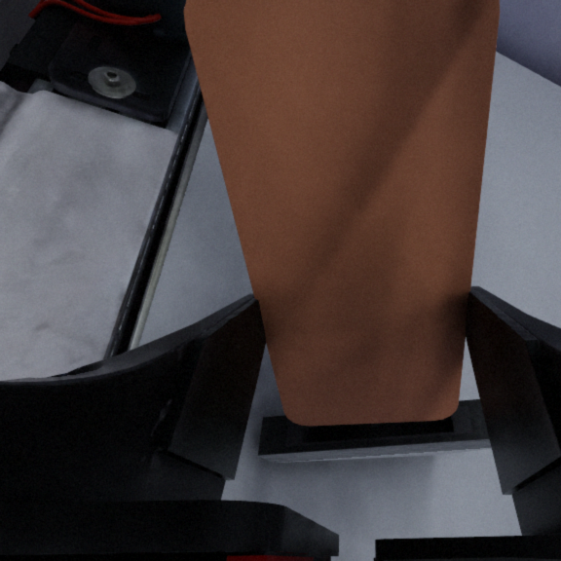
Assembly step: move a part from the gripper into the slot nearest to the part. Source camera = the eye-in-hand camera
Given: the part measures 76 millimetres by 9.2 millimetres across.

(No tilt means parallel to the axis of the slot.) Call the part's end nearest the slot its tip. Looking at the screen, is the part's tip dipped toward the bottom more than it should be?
Yes

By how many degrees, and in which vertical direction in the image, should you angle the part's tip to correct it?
23.1° up

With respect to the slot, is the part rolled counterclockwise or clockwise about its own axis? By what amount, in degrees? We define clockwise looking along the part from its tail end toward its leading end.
1.5° counterclockwise

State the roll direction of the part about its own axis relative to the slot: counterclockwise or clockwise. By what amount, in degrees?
1.5° counterclockwise

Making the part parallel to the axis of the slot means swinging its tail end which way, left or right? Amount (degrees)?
6.1° left

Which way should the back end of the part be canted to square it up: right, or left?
It should be canted left.
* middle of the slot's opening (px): (376,426)
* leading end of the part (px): (372,415)
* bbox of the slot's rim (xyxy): [302, 409, 454, 442]
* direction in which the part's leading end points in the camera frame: [0.05, 0.84, 0.53]
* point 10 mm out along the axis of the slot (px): (372,421)
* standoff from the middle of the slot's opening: 24.9 mm
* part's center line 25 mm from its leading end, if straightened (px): (361,398)
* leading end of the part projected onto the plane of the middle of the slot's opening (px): (380,428)
